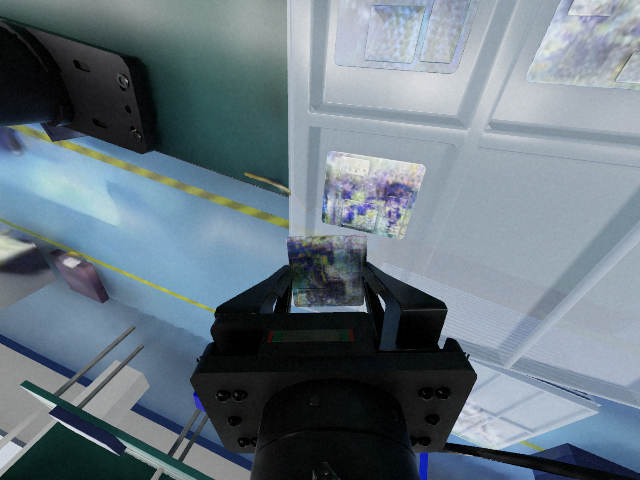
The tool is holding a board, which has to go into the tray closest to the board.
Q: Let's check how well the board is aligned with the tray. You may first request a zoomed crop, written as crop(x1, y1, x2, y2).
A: crop(220, 20, 570, 370)
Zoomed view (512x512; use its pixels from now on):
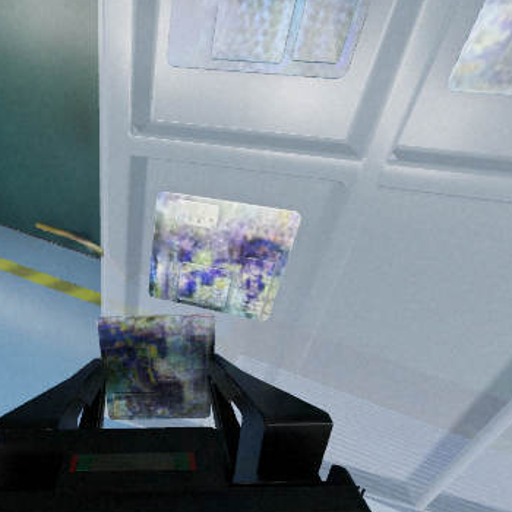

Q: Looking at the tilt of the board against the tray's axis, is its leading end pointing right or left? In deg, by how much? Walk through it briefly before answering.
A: Leading end at (157, 370)
10 mm back along its center line: (158, 382)
If it were straight, that would be at (152, 383)
The difference has a component of 5.0 px right
At about 1.99 px/mm, that's 5.0 / 1.99 = 2.5 mm
Its rear end leans asin(2.5 / 10) = 14° that way, so its leading end points left
=> left, 14°

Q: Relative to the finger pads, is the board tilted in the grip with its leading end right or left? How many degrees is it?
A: Unclear from this view: probably between 58° left and 11° right. I'd look again from closer, or from another side.

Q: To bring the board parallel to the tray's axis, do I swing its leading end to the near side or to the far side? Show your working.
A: If it were straight, the board would be seen about 44° from end-on
It's seen about 36° from end-on
Its rear end leans 44 - 36 = 8° to the near side, so its leading end points to the far side
=> near side

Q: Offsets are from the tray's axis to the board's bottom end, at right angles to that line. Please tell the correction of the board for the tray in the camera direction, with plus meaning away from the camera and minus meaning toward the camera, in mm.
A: -16.7 mm

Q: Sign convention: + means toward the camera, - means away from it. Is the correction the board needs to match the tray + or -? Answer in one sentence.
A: The correction is +.

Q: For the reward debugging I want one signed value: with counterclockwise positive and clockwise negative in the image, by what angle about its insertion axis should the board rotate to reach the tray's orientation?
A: -7°

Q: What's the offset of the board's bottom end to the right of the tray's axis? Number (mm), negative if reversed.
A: -15.3

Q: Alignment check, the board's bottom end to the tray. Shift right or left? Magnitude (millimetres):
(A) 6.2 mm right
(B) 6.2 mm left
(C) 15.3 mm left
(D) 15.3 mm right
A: D

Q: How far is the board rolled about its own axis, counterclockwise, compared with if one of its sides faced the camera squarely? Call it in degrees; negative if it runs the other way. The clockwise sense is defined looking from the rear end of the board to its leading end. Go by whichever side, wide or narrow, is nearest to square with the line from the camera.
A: 0

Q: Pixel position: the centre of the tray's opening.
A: (200, 338)

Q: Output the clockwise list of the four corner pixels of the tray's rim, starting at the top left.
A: (128, 153), (354, 181), (246, 457), (119, 420)

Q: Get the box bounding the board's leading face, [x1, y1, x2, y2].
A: [96, 313, 216, 418]

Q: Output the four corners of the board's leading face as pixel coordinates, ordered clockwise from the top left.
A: (96, 316), (216, 313), (210, 417), (108, 418)

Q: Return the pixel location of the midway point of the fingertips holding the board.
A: (157, 368)

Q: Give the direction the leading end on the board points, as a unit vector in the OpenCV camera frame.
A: [0.02, -0.47, 0.88]

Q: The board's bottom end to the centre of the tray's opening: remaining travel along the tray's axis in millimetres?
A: 17.7 mm

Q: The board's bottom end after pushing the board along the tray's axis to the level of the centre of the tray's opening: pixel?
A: (166, 351)

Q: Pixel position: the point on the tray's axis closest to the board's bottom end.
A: (194, 358)

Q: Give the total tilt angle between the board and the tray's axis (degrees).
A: 17°

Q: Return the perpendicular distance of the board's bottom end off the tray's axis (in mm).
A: 22.6 mm
